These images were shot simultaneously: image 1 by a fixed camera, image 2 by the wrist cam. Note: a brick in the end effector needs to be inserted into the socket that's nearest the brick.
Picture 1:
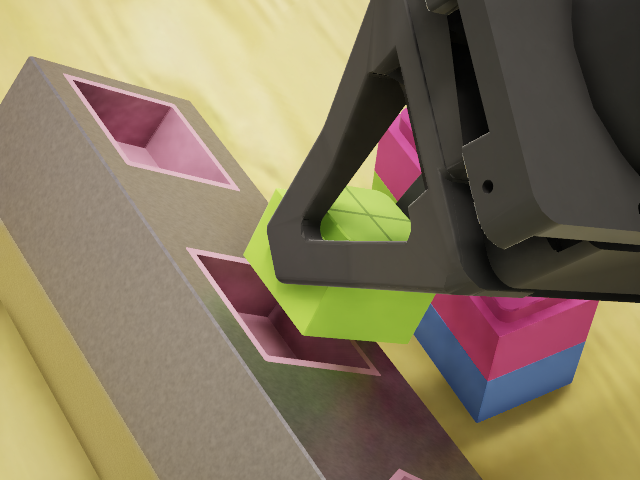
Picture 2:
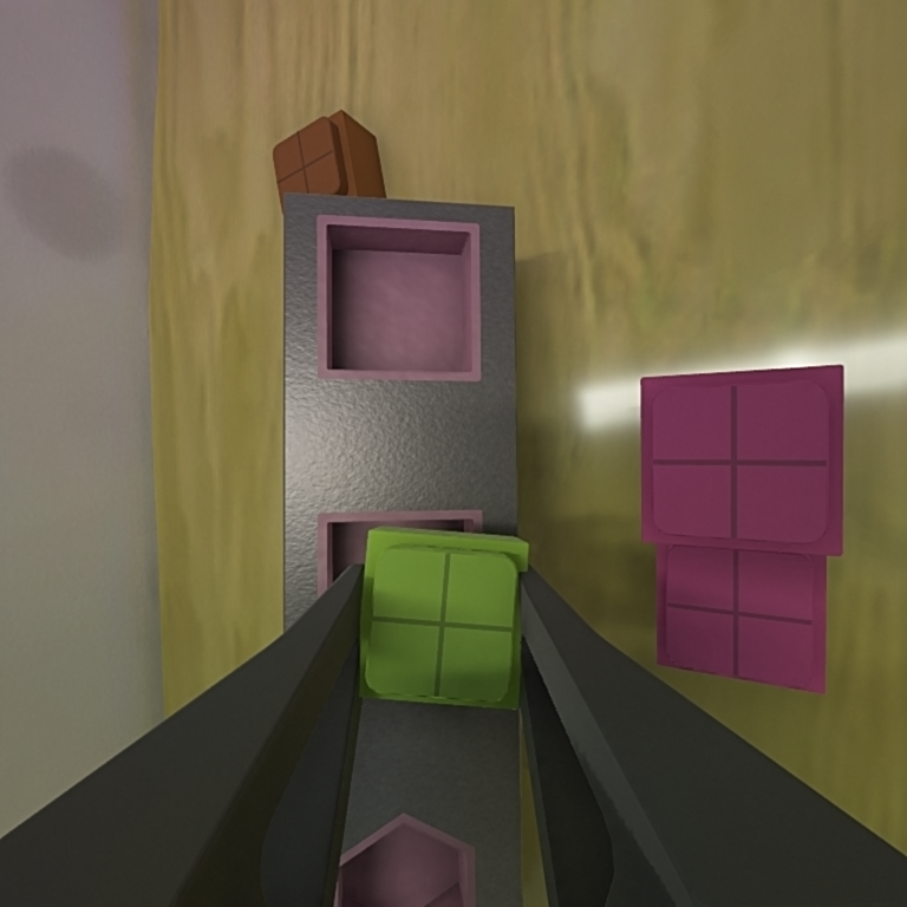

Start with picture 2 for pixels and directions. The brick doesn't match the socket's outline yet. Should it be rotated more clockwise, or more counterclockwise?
It should be rotated more counterclockwise.
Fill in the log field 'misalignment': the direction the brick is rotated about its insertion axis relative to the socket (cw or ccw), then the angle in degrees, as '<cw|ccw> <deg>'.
cw 5
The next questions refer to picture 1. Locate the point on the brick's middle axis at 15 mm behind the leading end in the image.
(352, 247)
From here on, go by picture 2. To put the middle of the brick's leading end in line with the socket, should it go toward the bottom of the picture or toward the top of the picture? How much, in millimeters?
0.5 mm up
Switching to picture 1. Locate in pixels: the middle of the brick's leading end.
(325, 299)
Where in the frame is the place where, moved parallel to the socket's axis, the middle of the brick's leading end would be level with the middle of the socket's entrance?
(311, 317)
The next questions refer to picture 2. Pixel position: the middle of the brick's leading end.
(442, 600)
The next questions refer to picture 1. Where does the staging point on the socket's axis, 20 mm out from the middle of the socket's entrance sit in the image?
(330, 247)
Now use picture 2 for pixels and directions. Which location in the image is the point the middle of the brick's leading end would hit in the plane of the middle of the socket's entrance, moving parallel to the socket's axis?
(439, 594)
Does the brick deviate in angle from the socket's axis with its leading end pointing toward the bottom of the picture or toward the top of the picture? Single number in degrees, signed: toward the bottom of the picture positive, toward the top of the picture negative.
4
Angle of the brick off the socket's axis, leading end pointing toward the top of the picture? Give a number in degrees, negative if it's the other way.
-4
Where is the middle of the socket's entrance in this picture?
(402, 593)
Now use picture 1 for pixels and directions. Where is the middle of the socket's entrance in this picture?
(284, 312)
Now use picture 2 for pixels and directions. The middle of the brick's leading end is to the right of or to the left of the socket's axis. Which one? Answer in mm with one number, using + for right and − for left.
9.1
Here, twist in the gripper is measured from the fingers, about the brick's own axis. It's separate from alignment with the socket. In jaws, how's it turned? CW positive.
+5°
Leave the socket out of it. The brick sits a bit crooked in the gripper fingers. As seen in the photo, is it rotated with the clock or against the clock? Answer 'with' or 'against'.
with
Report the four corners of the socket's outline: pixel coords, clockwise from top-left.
(326, 521), (473, 518), (475, 663), (327, 672)
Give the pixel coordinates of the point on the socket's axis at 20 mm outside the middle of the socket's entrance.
(406, 616)
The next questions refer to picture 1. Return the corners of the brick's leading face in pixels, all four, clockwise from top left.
(242, 253), (345, 266), (408, 344), (302, 335)
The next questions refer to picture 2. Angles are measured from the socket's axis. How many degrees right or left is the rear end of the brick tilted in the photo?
7° left.
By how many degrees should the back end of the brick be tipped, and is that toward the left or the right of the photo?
7°, toward the right.
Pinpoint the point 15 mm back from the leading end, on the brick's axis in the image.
(442, 614)
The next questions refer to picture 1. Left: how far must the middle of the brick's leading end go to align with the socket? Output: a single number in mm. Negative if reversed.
6.1
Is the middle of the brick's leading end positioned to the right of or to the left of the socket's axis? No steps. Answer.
Right
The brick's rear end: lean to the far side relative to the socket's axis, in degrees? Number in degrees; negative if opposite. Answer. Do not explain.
-3
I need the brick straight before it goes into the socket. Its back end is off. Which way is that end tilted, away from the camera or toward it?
Toward the camera.
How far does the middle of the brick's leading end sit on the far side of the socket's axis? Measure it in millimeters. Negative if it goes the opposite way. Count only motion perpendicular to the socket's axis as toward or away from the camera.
6.7
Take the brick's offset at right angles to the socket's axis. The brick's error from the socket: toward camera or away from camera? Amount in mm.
Away from camera, 6.7 mm.
